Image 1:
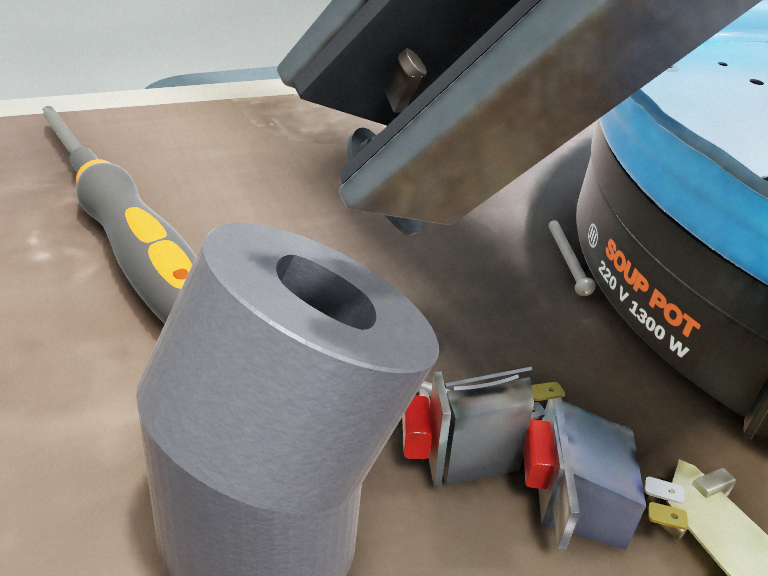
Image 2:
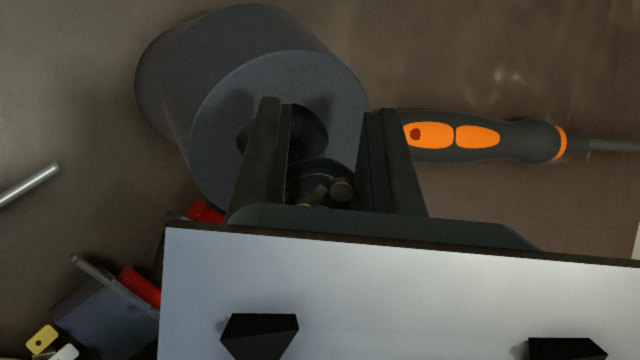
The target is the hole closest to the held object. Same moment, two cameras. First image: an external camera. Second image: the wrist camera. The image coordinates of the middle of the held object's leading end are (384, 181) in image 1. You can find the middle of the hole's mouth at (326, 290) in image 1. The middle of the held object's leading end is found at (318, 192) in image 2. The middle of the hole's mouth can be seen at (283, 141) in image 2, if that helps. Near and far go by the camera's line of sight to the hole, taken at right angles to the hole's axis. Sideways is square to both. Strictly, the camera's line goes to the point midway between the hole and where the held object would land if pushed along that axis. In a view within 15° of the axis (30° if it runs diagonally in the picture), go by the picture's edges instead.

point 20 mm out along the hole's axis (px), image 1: (373, 203)
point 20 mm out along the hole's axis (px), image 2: (311, 181)
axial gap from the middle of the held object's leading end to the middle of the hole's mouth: 25 mm
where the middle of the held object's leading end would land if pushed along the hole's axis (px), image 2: (284, 142)
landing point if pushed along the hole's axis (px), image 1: (327, 289)

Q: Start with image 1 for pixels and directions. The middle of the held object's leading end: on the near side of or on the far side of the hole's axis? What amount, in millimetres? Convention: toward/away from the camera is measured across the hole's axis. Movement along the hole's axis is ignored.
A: 0 mm

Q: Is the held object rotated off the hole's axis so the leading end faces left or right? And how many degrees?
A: left, 23°

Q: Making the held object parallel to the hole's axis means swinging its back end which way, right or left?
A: left

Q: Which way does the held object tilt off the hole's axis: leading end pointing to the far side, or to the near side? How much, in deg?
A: far side, 11°

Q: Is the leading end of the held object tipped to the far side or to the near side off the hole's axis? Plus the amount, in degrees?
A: far side, 11°

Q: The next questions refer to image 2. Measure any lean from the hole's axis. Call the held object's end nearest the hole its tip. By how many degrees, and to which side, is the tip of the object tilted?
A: 23° to the right

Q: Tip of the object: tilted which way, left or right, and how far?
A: 23° to the right
